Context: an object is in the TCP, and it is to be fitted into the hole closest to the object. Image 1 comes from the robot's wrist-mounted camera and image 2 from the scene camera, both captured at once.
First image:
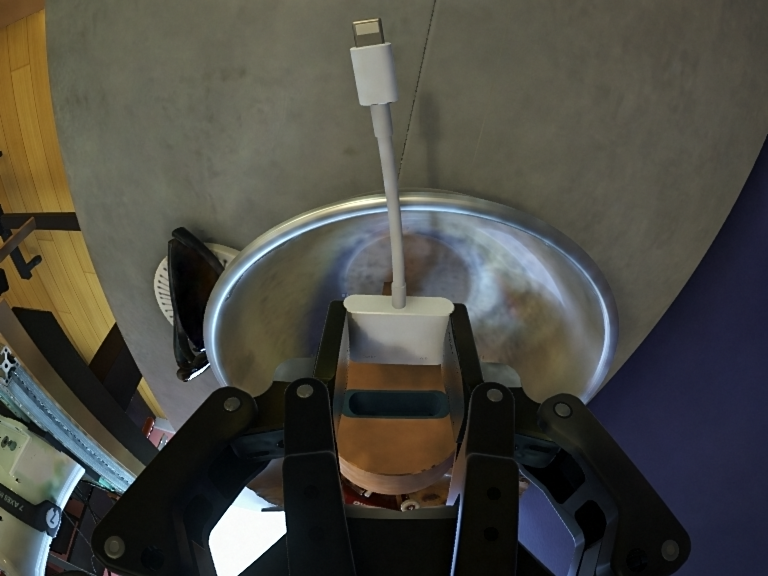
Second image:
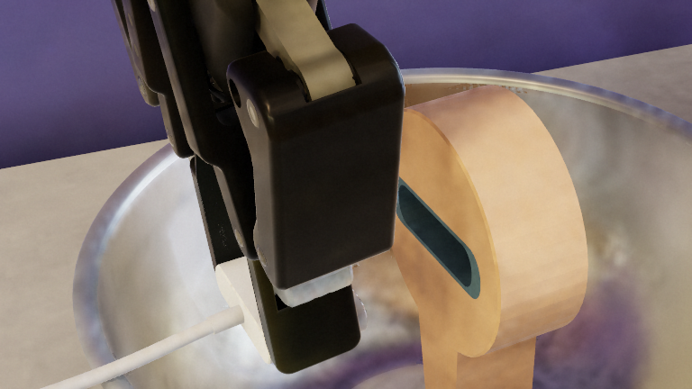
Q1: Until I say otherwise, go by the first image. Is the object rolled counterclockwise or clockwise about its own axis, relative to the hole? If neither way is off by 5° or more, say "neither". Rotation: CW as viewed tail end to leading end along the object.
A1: neither
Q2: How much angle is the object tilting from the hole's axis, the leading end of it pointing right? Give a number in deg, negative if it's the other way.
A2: -1
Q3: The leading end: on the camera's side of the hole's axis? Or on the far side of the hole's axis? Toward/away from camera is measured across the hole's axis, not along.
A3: Far side
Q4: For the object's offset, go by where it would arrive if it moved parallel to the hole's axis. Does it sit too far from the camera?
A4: Yes.
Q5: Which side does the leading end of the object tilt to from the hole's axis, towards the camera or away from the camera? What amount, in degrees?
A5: Away, 1°
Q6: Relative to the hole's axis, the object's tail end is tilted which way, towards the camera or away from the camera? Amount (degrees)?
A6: Towards, 1°
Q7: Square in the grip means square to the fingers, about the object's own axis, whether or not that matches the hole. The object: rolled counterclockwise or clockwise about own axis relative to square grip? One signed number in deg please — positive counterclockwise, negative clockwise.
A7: -1
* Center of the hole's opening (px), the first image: (394, 404)
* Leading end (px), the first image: (396, 356)
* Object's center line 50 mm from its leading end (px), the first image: (401, 250)
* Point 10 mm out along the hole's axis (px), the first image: (395, 391)
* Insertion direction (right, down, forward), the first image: [0.00, 0.76, 0.65]
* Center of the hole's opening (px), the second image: (433, 234)
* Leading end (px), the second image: (339, 280)
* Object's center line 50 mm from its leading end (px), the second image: (152, 335)
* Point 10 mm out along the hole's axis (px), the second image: (399, 245)
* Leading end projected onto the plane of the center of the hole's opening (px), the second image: (434, 249)
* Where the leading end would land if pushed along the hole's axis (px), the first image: (394, 394)
